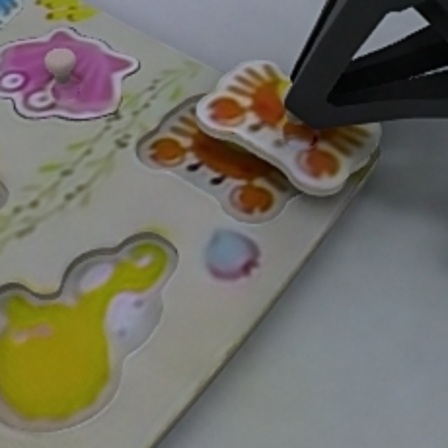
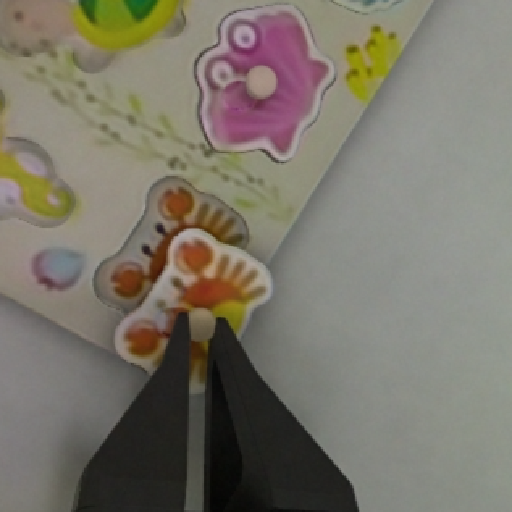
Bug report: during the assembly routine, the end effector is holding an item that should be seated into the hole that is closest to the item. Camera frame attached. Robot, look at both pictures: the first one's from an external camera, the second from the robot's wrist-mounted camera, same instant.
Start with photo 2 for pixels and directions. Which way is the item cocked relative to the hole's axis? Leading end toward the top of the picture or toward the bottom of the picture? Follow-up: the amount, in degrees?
Up, 5°
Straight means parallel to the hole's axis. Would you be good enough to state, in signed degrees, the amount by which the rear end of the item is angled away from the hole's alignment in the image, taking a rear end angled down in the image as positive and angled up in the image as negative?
+5°
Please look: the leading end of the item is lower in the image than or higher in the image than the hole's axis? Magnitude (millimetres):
Lower, 19.4 mm
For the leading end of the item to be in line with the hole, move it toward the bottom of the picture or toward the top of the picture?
Up
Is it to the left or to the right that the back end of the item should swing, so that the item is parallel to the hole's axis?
Right
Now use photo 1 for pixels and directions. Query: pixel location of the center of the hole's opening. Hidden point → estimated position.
(229, 153)
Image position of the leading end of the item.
(288, 126)
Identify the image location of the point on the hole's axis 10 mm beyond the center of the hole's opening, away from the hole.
(229, 131)
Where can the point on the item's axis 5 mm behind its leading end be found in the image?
(290, 115)
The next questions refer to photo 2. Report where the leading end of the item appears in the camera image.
(193, 310)
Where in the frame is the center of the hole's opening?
(172, 258)
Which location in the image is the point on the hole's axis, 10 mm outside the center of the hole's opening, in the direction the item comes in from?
(175, 260)
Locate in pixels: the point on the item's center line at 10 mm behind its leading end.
(196, 318)
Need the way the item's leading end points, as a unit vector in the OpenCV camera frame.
[-0.16, -0.13, 0.98]
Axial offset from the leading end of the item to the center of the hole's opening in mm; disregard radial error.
7.2 mm
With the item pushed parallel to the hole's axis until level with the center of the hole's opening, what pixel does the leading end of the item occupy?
(191, 307)
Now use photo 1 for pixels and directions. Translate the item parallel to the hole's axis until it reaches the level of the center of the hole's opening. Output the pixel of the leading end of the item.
(286, 141)
